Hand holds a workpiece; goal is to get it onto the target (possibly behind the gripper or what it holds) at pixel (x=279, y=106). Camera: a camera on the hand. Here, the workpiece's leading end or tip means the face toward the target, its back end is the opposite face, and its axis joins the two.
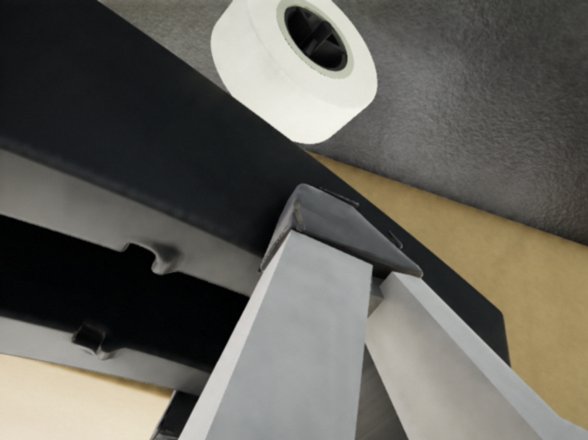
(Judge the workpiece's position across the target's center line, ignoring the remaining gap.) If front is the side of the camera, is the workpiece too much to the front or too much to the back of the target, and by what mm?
Too much to the back, 8.4 mm.
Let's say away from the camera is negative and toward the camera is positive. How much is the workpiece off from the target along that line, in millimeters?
-8.4 mm
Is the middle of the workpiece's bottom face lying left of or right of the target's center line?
left
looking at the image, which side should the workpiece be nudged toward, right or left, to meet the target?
right
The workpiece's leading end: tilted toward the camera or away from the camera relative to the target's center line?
away
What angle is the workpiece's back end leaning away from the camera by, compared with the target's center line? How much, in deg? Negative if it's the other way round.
-13
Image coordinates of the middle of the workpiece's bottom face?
x=236, y=206
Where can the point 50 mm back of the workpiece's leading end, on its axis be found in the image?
x=167, y=357
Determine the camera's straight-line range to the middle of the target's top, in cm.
16.1 cm
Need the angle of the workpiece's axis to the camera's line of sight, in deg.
37 degrees
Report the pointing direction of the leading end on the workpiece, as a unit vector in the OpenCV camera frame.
[0.15, -0.58, 0.80]
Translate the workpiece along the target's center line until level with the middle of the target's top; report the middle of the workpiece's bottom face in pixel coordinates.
x=264, y=125
